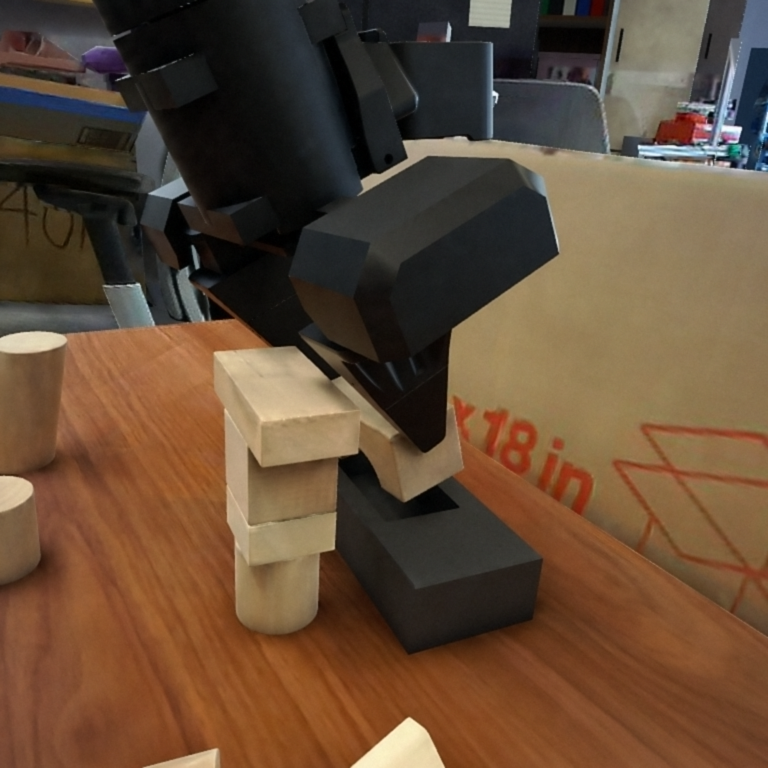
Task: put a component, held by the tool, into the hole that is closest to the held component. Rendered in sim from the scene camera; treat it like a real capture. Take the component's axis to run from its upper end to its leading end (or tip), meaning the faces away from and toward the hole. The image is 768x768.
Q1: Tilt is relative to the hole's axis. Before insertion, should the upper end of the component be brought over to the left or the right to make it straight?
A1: right
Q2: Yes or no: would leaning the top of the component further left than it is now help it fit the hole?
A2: no
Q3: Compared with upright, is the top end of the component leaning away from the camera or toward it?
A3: toward
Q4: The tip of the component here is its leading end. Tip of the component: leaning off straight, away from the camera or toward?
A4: Away
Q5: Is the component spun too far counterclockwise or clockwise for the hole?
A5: Counterclockwise
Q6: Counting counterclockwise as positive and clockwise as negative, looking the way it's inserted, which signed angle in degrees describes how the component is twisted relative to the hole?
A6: 9°
